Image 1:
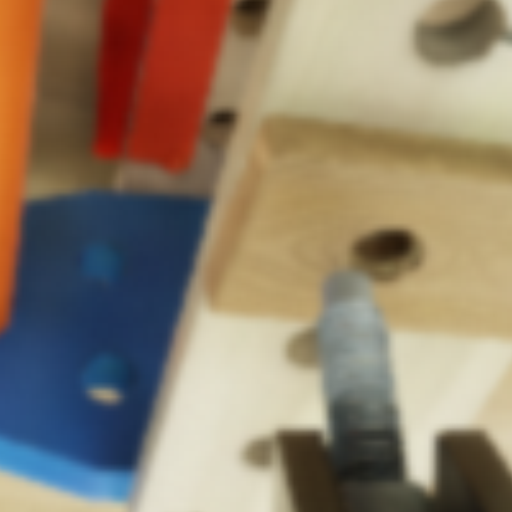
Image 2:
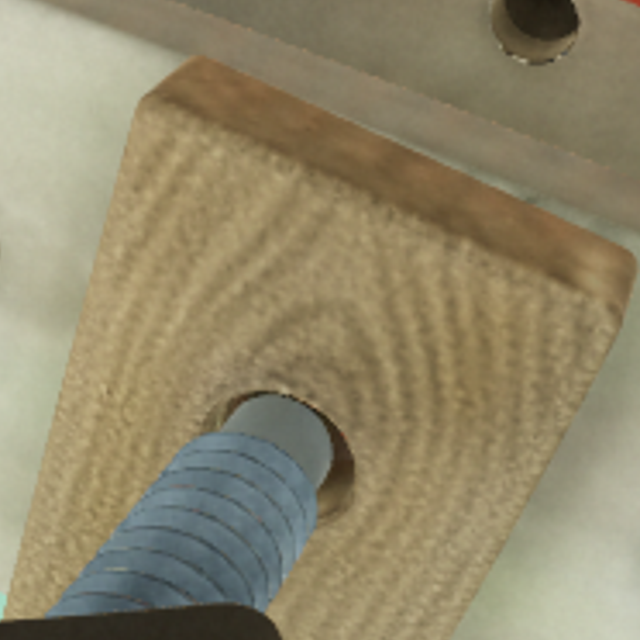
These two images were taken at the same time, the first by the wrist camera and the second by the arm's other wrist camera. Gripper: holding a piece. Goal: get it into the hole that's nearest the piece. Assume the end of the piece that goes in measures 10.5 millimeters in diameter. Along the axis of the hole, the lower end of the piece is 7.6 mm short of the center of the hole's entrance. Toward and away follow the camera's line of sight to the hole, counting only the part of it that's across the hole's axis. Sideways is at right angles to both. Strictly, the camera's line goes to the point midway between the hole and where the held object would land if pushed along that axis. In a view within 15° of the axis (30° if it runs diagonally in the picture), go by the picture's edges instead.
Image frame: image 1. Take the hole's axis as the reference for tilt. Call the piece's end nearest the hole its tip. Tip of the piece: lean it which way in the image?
Left

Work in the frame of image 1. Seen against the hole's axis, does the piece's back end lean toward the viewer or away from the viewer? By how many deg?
Toward, 1 degree

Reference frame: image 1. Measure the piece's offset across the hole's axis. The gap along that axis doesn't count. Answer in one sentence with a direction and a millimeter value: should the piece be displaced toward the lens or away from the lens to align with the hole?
It should be displaced 5 mm away from the lens.

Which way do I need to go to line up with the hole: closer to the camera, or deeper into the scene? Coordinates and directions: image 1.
Deeper into the scene.
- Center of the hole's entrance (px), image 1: (385, 256)
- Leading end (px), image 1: (345, 283)
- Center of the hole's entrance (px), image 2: (278, 461)
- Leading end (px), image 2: (282, 440)
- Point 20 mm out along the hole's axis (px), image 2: (180, 613)
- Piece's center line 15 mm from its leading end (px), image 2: (205, 551)
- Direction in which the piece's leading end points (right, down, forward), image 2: [0.37, -0.34, 0.86]
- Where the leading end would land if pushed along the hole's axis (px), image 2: (315, 388)
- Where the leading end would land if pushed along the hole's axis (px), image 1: (338, 249)

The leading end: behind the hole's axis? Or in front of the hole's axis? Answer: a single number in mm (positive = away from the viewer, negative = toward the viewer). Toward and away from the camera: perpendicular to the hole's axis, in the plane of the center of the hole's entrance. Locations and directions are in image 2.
-9
